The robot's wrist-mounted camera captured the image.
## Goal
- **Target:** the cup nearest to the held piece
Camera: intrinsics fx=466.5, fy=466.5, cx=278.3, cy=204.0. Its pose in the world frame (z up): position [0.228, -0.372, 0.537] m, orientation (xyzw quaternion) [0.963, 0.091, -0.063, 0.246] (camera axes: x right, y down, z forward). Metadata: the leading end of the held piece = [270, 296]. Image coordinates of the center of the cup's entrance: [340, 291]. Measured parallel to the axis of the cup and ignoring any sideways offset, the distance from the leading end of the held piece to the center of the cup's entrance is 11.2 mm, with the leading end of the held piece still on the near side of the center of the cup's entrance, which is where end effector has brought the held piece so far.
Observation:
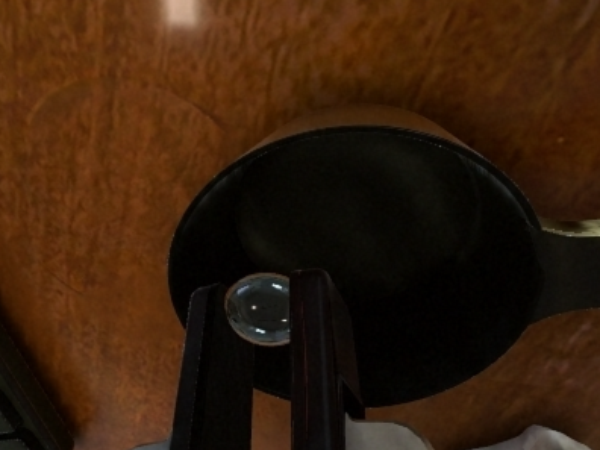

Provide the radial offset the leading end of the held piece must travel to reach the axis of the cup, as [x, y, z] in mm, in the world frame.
[14.7, -3.4, 0.0]

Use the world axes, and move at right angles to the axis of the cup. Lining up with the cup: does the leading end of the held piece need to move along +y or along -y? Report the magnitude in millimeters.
-y, 3.4 mm

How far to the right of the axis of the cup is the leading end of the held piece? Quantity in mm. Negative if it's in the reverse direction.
-14.6

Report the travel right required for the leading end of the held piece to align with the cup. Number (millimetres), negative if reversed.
14.6

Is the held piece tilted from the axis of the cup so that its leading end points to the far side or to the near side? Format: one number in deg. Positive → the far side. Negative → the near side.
-10

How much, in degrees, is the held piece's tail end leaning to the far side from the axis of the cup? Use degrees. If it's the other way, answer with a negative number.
10

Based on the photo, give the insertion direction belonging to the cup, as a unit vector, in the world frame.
[0.00, 0.00, -1.00]

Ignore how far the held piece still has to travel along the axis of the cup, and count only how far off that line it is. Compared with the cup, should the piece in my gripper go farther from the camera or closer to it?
It should go farther from the camera.

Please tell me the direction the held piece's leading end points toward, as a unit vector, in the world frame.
[-0.10, 0.16, -0.98]
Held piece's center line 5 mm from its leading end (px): [267, 315]
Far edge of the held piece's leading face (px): [267, 321]
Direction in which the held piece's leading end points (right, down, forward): [0.09, -0.62, 0.78]
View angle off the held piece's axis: 50°
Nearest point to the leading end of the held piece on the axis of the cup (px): [337, 324]
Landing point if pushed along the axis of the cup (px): [279, 264]
